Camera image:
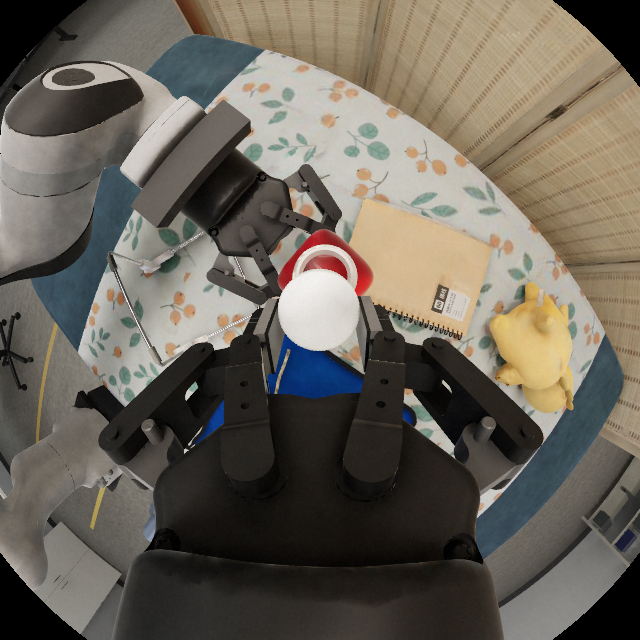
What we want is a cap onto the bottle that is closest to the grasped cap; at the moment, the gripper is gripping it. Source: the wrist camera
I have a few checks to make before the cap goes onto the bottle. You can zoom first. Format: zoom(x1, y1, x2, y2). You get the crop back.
zoom(230, 240, 400, 410)
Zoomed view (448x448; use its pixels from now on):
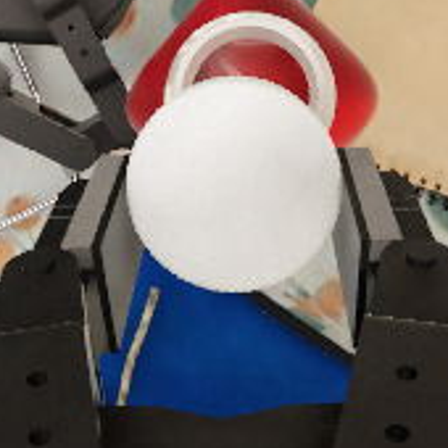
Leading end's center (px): (235, 174)
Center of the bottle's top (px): (249, 93)
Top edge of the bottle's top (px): (249, 15)
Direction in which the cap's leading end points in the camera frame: [0.02, -0.22, 0.98]
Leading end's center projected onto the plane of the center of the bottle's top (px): (236, 173)
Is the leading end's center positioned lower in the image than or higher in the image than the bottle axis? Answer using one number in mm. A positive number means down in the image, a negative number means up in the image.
17.1
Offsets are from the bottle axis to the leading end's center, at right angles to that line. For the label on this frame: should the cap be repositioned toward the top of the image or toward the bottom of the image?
Top
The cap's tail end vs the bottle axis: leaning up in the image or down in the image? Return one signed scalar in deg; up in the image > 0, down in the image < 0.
-6
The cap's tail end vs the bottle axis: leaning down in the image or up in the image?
Down
